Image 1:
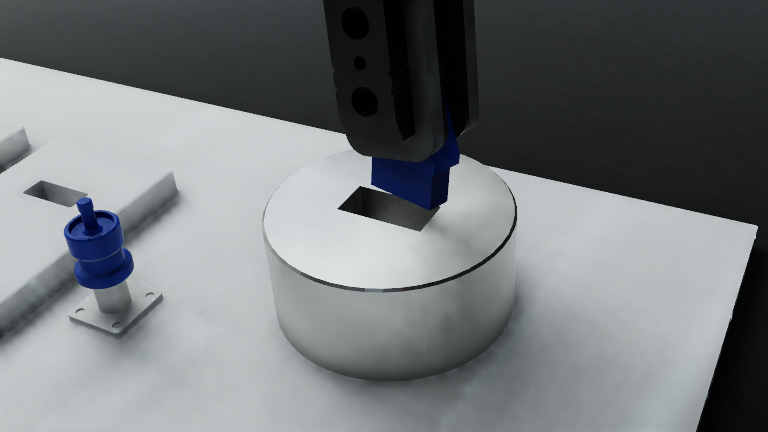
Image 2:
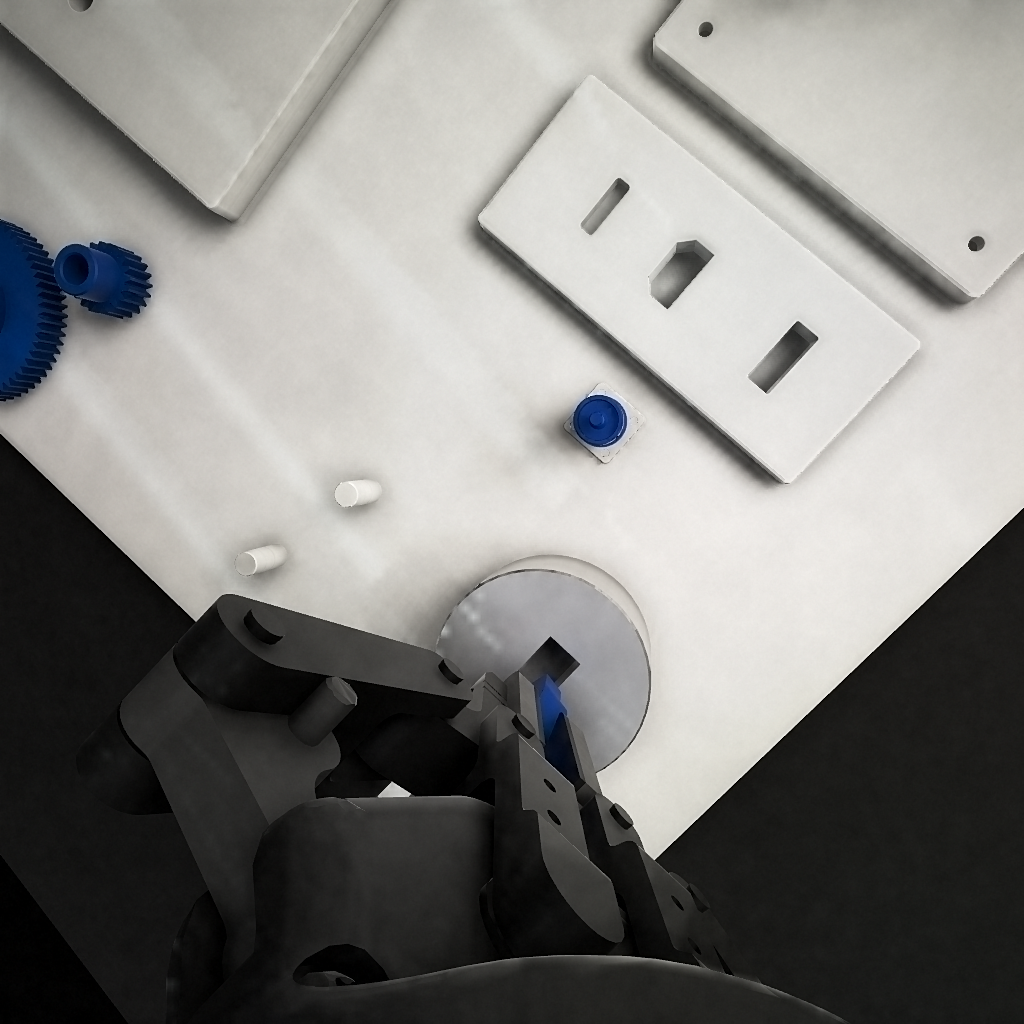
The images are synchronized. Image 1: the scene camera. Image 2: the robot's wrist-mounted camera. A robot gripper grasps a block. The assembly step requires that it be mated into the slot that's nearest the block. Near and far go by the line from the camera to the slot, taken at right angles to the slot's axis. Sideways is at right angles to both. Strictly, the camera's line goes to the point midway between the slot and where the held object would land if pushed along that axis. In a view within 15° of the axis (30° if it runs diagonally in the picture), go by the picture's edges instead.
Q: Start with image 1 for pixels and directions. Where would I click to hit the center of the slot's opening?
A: [388, 207]

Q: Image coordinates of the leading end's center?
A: [408, 192]

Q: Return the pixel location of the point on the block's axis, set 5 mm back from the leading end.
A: [409, 173]

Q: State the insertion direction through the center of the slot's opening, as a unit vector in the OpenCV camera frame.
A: [0.06, 0.82, 0.58]

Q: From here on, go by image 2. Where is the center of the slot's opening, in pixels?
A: [538, 678]

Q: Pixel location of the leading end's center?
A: [526, 700]

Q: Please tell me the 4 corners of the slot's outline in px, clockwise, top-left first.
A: [550, 636], [580, 664], [526, 720], [497, 692]

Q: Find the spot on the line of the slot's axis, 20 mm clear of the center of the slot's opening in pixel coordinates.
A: [525, 704]

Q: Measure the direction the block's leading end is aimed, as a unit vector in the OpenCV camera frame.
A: [0.10, -0.20, 0.97]

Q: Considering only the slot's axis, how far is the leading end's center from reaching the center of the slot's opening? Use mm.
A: 4.9 mm

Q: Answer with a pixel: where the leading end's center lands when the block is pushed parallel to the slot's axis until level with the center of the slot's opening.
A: [529, 694]

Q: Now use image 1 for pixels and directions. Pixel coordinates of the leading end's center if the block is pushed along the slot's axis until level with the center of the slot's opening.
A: [409, 210]

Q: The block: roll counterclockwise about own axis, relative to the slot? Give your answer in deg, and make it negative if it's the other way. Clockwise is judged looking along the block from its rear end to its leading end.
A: -13

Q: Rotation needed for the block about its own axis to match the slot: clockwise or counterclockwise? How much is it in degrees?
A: Counterclockwise, 13°

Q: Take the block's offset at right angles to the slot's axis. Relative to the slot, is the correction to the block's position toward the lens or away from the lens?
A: Away from the lens

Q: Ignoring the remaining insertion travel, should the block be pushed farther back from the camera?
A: Yes.

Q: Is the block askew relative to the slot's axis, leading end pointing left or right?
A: Left

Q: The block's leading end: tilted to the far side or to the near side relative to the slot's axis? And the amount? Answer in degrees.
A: Near side, 6°

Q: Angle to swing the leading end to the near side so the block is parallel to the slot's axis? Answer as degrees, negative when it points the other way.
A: -6

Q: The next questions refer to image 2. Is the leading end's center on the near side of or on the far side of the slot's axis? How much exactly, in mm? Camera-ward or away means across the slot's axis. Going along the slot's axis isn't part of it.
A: Far side, 5.0 mm

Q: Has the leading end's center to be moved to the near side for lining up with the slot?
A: Yes
